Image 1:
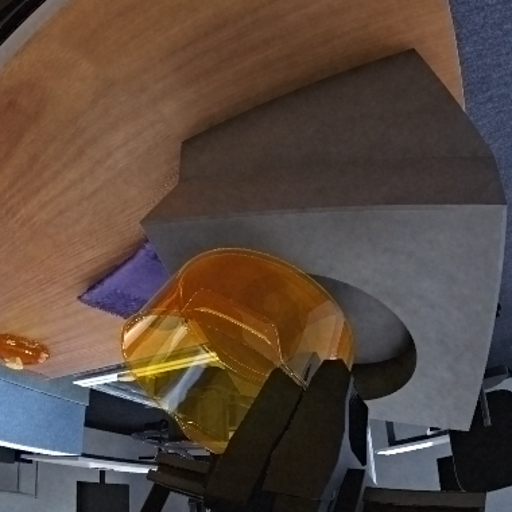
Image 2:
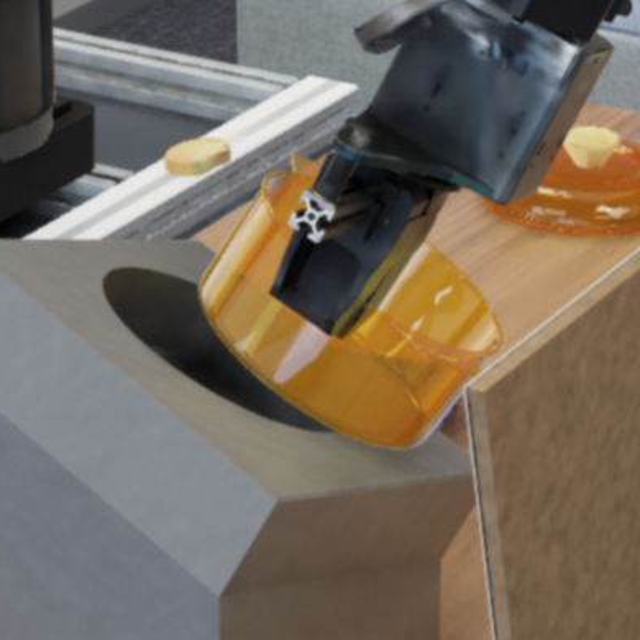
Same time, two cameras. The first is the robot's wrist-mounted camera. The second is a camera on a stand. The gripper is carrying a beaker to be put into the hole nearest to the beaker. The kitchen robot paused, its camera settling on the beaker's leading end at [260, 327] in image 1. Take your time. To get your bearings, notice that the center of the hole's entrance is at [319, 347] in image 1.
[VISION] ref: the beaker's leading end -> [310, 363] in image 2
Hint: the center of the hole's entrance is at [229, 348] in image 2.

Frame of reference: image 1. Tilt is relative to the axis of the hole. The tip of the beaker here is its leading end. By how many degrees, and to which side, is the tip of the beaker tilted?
2° to the right

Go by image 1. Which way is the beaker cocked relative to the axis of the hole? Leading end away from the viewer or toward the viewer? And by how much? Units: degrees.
4 degrees away

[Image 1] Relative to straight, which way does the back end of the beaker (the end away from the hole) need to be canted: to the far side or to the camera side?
Far side

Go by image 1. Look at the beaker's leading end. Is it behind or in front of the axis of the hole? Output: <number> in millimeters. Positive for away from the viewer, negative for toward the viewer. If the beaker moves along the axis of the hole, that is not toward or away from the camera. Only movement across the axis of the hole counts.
-2.8

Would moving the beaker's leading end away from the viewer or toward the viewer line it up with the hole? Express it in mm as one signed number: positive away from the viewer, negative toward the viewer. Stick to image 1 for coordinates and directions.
2.8

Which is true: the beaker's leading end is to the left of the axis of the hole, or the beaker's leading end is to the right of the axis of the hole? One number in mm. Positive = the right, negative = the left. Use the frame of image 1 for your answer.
-25.7
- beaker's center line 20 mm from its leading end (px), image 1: [239, 363]
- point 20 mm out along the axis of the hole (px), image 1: [303, 386]
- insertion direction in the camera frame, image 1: [0.42, -0.69, 0.59]
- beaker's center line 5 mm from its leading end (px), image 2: [320, 350]
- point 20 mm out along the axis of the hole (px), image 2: [263, 291]
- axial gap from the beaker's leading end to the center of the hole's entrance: 4.7 mm
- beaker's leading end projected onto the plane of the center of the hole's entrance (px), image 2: [302, 376]
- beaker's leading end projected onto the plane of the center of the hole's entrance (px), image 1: [264, 319]
